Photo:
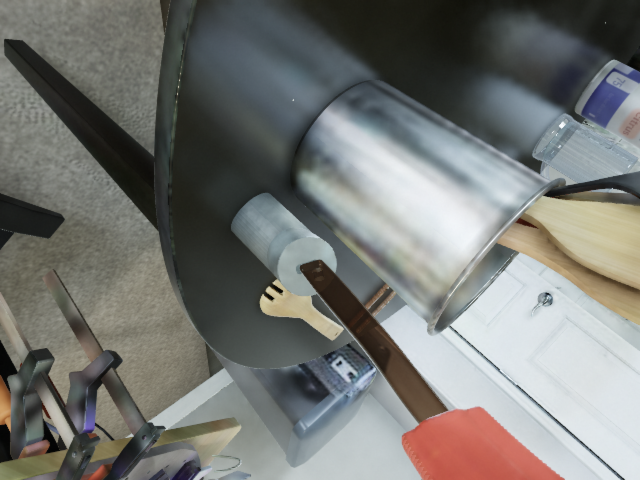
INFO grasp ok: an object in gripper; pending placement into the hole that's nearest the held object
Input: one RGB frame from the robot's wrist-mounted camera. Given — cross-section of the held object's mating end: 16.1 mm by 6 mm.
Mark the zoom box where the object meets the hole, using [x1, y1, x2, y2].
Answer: [270, 220, 370, 320]
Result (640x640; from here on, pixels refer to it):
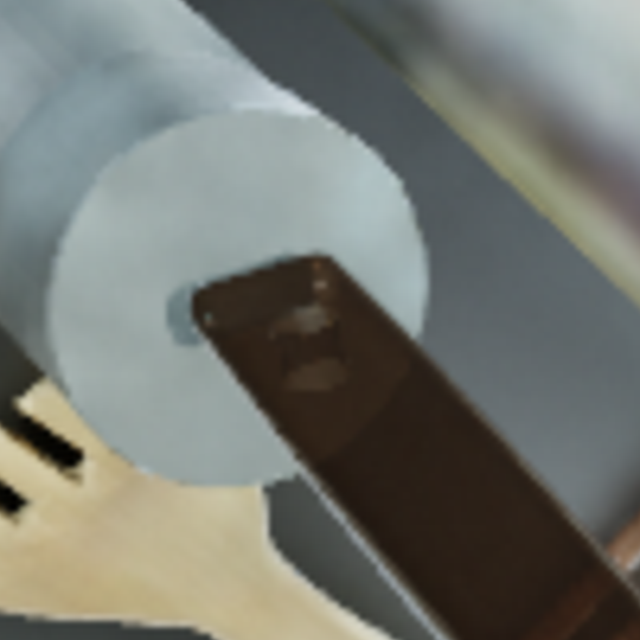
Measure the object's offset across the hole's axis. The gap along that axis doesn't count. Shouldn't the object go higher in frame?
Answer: No
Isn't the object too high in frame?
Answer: Yes
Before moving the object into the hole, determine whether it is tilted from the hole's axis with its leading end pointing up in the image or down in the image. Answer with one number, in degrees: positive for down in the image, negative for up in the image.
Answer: -2
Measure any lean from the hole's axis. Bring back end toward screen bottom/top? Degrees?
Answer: Toward screen top, 2°
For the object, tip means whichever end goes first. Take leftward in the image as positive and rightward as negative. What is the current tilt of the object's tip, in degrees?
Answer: -2°
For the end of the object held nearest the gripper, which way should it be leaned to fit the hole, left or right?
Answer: right
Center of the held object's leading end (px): (259,288)
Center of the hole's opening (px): (242,300)
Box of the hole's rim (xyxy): [165, 254, 317, 346]
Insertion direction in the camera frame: [-0.31, -0.20, 0.93]
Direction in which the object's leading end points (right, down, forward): [-0.27, -0.25, 0.93]
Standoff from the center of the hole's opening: 12 mm
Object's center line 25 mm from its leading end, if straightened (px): (337,355)
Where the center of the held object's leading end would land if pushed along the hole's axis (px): (227,260)
